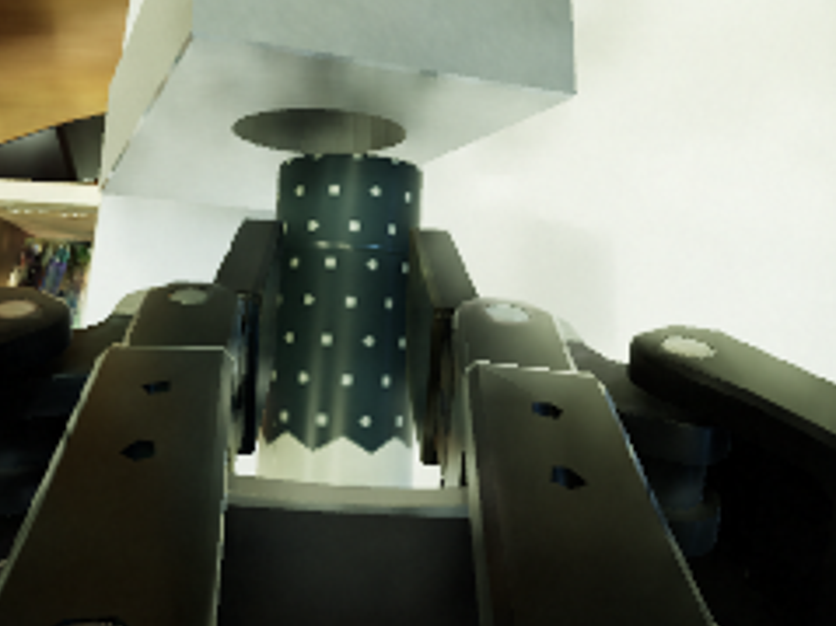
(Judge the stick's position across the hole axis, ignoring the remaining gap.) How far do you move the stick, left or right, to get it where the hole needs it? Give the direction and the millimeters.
5.8 mm left
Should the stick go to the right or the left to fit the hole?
It should go to the left.
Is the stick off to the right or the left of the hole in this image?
The right
